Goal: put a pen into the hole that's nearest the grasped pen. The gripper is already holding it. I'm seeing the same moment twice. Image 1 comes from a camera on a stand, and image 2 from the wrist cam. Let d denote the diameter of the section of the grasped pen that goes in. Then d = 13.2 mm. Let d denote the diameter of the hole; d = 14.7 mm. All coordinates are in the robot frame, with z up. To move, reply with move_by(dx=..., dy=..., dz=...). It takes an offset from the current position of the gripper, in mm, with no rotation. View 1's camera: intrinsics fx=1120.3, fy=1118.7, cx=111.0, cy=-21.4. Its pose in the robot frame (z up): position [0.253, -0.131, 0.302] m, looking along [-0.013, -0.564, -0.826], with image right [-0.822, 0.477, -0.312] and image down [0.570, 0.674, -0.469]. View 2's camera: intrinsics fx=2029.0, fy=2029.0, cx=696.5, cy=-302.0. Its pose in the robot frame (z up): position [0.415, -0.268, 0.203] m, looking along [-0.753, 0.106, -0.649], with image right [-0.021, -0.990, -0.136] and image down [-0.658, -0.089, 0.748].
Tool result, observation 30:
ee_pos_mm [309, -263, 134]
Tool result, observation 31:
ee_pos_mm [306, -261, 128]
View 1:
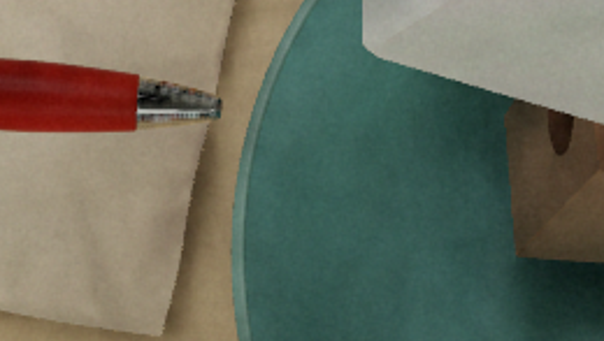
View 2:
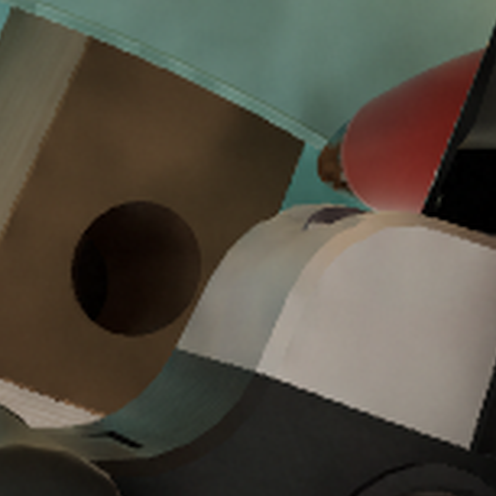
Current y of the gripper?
-261 mm

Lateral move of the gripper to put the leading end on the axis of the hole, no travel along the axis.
move_by(dx=-1, dy=1, dz=6)
